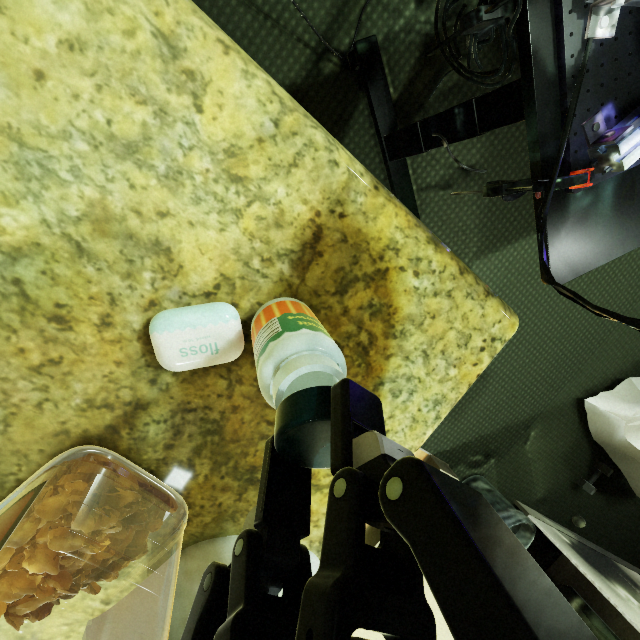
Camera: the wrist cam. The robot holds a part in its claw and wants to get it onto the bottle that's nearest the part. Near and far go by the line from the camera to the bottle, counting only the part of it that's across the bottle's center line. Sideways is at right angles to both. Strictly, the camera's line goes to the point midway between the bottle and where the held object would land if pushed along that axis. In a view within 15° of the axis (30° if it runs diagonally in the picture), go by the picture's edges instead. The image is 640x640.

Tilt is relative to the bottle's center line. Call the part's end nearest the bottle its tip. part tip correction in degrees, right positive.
-17
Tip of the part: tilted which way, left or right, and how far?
17° to the right
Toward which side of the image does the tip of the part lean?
Right
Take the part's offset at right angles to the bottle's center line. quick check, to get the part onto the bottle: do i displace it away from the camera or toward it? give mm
away from the camera, 4.7 mm
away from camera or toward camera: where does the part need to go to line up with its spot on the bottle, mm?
away from camera, 4.7 mm
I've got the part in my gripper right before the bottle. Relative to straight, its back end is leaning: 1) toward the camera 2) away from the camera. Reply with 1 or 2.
2
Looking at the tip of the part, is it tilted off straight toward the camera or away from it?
Toward
